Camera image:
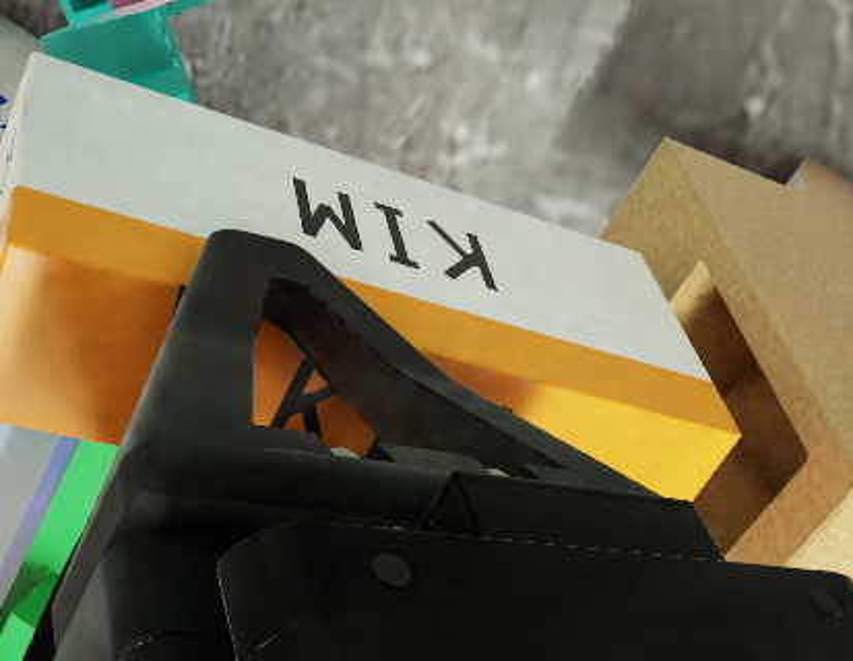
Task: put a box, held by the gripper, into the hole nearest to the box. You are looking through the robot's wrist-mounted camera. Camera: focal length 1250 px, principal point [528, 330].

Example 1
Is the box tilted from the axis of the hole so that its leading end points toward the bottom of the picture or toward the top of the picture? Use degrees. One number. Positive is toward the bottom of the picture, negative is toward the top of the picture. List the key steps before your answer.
Leading end at [648, 394]
50 mm back along its center line: [415, 331]
If it were straight, that would be at [417, 328]
The difference has a component of 3.8 px toward the bottom of the picture
At about 5.77 px/mm, that's 3.8 / 5.77 = 0.7 mm
Its tail end leans asin(0.7 / 50) = 1° that way, so its leading end points toward the top of the picture
Final answer: -1
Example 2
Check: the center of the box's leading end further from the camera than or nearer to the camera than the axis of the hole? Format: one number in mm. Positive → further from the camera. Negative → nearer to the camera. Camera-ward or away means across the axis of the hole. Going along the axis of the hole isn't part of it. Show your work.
Leading end at [648, 394], hole at [704, 408]
Gap along the axis ≈ 12.3 mm
Pushed straight in, it lands at [698, 408]
Its miss has a component of 5.7 px further from the camera
Scale that way ≈ 3.07 px/mm
Offset = 5.7 / 3.07 = 1.9 mm
Final answer: 1.9
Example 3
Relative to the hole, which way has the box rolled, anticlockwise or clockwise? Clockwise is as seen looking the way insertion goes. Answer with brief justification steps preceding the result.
Across its leading end, its midline runs from [609, 450] to [689, 335]
Matched to the hole, that would run from [608, 448] to [690, 337]
So it's rolled about 2° anticlockwise
Final answer: Anticlockwise
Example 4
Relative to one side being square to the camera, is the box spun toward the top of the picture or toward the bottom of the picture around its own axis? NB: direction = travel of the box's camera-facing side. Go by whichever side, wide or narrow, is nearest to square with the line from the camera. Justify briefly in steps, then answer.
Across its leading end, its midline runs from [609, 450] to [689, 335]
Square to the camera, that would run from [628, 470] to [668, 319]
So it's rolled about 32° toward the bottom of the picture
Final answer: Down
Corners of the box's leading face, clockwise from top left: [642, 252], [745, 435], [655, 555], [571, 362]
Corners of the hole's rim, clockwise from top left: [701, 258], [810, 457], [707, 575], [620, 369]
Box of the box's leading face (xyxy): [571, 252, 745, 555]
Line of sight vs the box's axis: 56 degrees
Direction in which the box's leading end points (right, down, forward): [0.85, 0.24, 0.46]
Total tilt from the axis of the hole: 1 degree
